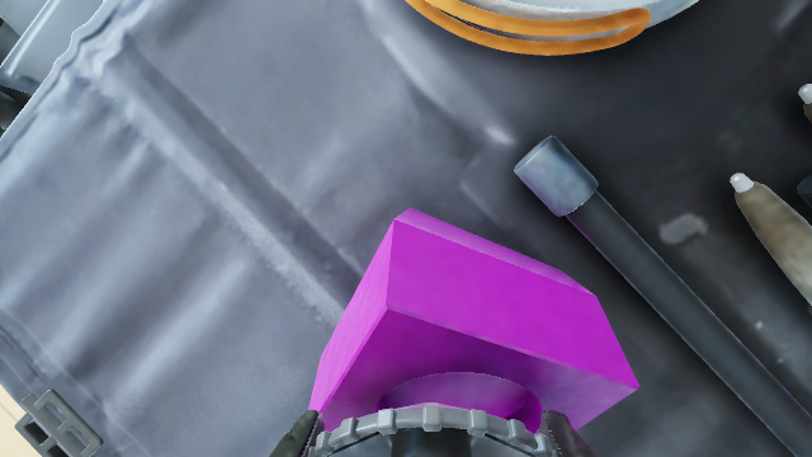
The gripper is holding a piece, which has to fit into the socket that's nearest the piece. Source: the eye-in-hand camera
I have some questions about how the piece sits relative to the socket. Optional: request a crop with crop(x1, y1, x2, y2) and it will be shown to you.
crop(180, 37, 600, 457)
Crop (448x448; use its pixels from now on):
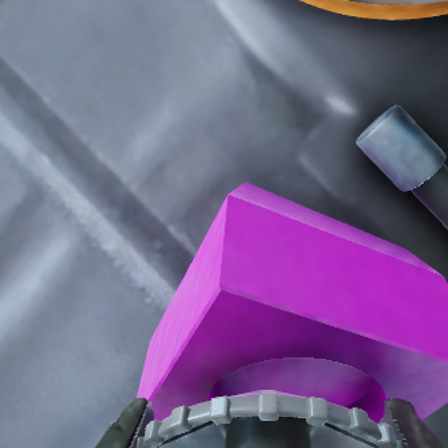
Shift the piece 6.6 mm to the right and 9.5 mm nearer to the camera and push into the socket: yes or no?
No. That move goes the wrong way. Tilt the piece's tail end 2° nearer to the camera, pivoting on its leading end. Move the piece 6.6 mm to the right and 9.5 mm further from the camera. Then guide it straight in.
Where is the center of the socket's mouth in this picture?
(295, 409)
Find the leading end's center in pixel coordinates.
(267, 401)
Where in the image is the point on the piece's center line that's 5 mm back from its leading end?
(267, 424)
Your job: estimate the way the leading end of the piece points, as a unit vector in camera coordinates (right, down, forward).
[0.03, -0.63, 0.78]
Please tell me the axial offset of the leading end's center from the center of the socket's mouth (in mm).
3.1
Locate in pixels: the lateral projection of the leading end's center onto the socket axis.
(296, 422)
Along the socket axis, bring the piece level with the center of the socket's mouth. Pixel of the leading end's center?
(266, 388)
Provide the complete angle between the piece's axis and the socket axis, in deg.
2
